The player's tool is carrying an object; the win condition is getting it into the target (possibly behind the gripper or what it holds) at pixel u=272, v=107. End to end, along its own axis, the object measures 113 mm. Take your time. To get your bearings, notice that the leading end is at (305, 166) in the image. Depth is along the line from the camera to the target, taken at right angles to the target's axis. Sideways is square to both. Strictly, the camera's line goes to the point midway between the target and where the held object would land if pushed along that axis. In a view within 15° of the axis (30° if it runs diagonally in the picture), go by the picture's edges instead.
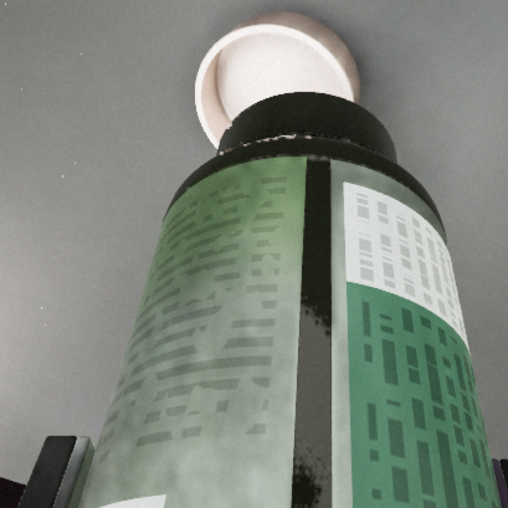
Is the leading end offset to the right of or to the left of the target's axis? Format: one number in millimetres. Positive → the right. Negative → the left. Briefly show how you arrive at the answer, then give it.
Leading end at (305, 166), target at (272, 107)
Gap along the axis ≈ 33.3 mm
Pushed straight in, it lands at (325, 115)
Its miss has a component of 50.9 px to the right
Scale that way ≈ 3.11 px/mm
Offset = 50.9 / 3.11 = 16.4 mm
Answer: 16.4

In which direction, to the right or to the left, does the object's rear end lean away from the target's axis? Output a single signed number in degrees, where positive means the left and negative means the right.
-13

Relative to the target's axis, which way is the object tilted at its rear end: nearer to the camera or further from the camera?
Further

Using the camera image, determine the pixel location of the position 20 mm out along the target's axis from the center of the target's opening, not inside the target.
(256, 134)

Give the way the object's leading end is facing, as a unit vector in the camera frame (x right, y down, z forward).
[0.06, -0.71, 0.70]

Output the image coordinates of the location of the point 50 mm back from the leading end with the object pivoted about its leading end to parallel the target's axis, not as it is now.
(256, 292)
